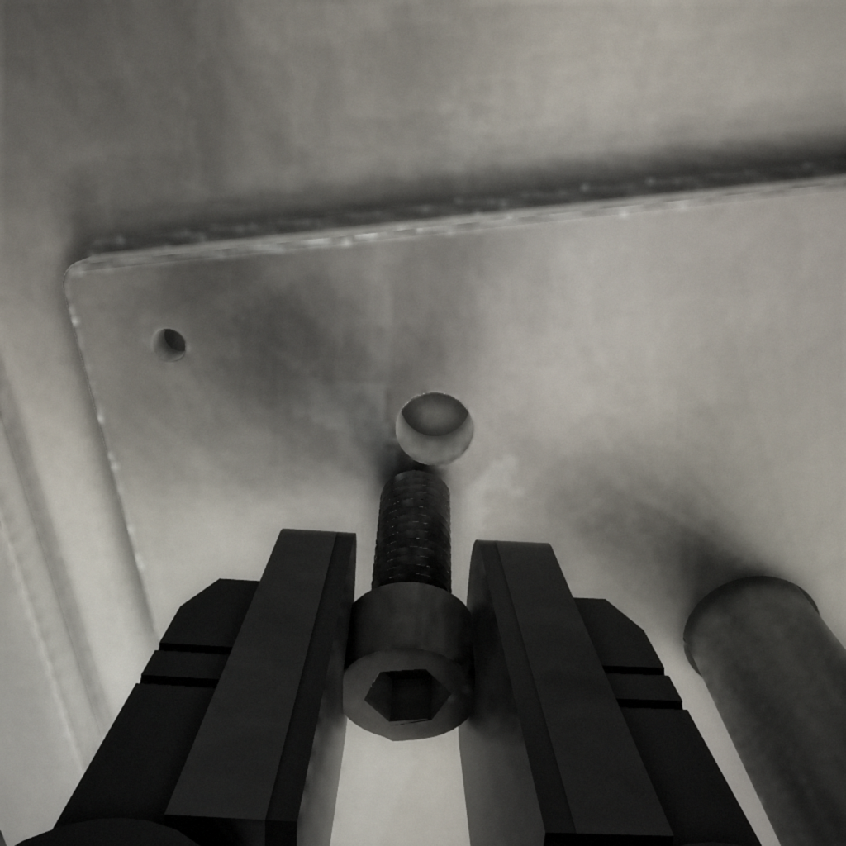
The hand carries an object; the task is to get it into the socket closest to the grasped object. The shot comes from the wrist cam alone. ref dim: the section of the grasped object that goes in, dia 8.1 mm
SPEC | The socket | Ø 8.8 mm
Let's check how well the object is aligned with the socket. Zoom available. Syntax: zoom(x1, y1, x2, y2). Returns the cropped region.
zoom(200, 280, 610, 690)
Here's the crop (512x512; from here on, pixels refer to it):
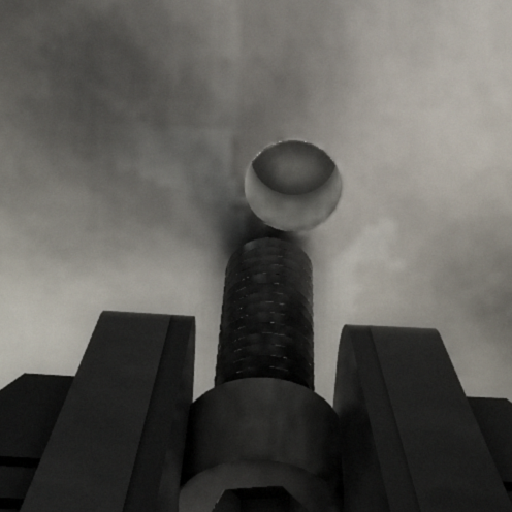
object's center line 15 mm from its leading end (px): [264, 385]
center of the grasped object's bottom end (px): [269, 271]
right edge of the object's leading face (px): [312, 273]
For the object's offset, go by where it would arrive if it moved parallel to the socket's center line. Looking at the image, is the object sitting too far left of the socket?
Yes
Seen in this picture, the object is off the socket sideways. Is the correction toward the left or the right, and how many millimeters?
Toward the right, 2 mm
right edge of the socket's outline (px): [340, 189]
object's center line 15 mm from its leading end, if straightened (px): [262, 353]
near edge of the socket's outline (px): [295, 141]
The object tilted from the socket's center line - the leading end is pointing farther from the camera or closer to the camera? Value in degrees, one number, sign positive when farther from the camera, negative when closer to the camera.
-12
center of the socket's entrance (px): [292, 186]
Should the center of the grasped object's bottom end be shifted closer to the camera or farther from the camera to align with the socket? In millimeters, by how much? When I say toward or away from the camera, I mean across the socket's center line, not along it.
8 mm closer
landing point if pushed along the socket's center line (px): [269, 260]
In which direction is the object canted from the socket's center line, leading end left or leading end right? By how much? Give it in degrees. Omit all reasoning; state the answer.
1° left
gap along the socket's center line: 2 mm
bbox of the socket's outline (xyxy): [245, 141, 340, 230]
